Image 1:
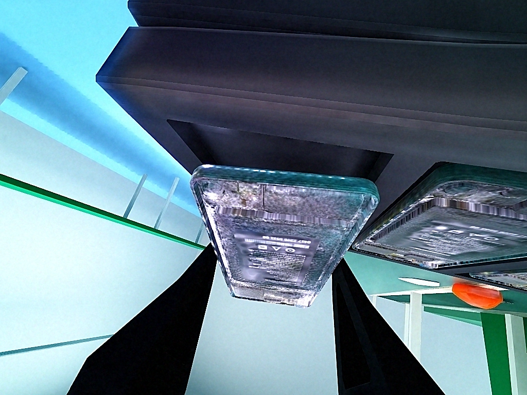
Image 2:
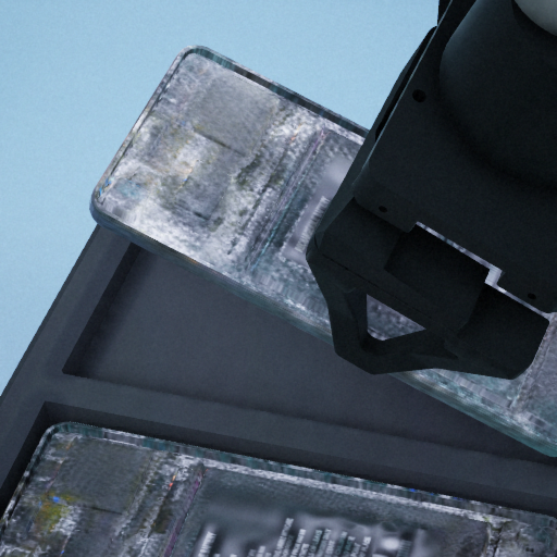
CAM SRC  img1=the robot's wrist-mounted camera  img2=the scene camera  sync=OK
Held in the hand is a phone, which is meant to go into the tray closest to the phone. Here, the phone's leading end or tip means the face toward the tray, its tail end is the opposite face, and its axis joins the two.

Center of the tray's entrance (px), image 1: (286, 209)
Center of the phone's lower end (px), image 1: (274, 259)
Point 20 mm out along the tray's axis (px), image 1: (279, 236)
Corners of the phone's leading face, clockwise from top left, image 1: (190, 161), (383, 178), (309, 300), (232, 290)
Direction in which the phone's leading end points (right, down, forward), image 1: [0.12, -0.76, 0.63]
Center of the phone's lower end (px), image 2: (368, 250)
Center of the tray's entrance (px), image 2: (368, 331)
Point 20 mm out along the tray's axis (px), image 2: (367, 287)
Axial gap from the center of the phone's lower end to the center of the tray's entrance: 0.0362 m
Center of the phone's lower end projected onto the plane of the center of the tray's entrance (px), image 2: (369, 331)
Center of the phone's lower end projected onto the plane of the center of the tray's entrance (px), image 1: (286, 209)
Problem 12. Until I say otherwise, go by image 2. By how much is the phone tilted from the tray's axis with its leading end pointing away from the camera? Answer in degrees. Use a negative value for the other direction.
+15
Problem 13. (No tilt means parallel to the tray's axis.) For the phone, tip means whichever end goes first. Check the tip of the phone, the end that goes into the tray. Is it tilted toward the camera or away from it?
Away from it
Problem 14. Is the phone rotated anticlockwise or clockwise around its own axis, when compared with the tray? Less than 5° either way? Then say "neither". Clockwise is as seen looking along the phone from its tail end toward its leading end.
Clockwise
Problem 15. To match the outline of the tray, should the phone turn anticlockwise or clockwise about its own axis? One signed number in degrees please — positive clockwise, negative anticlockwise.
-6
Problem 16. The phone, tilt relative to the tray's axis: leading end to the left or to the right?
Left
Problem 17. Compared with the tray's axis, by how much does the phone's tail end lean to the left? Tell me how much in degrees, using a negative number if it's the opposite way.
-15
